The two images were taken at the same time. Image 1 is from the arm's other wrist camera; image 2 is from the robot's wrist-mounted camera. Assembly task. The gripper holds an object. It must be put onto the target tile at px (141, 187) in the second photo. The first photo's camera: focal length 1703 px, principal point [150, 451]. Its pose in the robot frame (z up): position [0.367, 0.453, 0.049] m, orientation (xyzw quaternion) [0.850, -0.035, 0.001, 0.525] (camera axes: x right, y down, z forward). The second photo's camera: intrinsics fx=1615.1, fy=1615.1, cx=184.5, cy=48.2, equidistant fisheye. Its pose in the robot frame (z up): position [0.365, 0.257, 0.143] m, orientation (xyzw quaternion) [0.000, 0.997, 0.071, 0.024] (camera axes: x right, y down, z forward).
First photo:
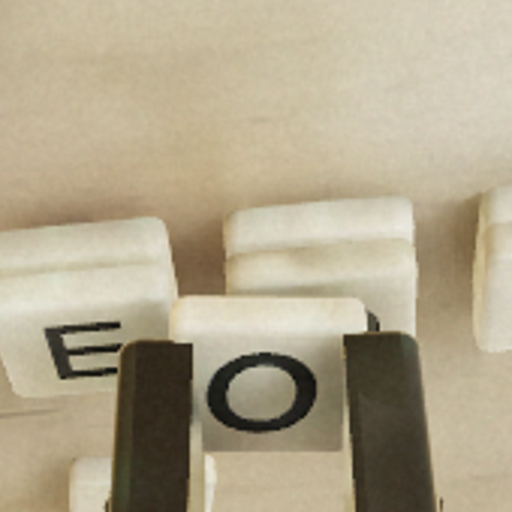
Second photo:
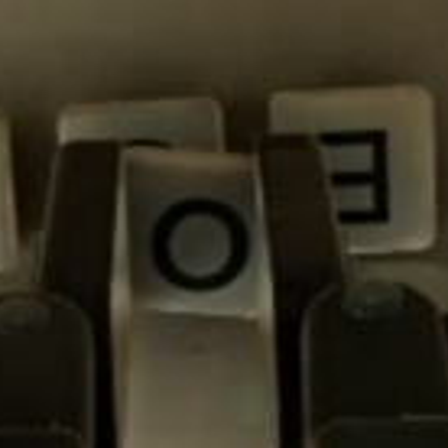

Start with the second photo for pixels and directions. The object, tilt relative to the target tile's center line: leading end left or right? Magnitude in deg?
left, 0.8°

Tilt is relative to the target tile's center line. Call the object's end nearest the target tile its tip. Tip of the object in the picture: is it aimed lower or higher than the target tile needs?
higher

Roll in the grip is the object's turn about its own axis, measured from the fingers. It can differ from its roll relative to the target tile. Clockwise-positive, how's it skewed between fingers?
+5.6°

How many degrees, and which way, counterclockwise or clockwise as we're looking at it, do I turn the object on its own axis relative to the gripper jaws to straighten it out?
5.6 degrees counterclockwise

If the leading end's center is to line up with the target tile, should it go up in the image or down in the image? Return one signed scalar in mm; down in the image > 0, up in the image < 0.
-3.2

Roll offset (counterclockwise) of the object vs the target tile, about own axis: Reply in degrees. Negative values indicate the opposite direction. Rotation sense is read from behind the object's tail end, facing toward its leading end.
-8.3

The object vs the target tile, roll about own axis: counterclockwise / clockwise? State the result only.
clockwise
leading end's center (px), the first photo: [261, 362]
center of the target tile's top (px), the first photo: [324, 330]
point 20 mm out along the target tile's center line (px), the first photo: [341, 504]
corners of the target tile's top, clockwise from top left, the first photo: [225, 290], [419, 271], [415, 366], [239, 382]
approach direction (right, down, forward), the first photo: [-0.04, -0.89, 0.45]
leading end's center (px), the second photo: [198, 225]
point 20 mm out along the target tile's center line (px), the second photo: [127, 230]
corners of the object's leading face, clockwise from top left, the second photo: [120, 143], [290, 156], [274, 303], [111, 290]
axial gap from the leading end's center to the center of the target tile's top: 5.2 mm
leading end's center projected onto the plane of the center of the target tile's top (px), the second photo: [200, 214]
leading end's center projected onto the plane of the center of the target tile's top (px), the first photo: [258, 318]

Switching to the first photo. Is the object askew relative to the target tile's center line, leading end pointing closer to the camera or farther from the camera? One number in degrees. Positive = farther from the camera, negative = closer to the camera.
13.6

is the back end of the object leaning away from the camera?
no

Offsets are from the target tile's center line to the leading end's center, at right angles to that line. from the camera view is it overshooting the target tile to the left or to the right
to the left
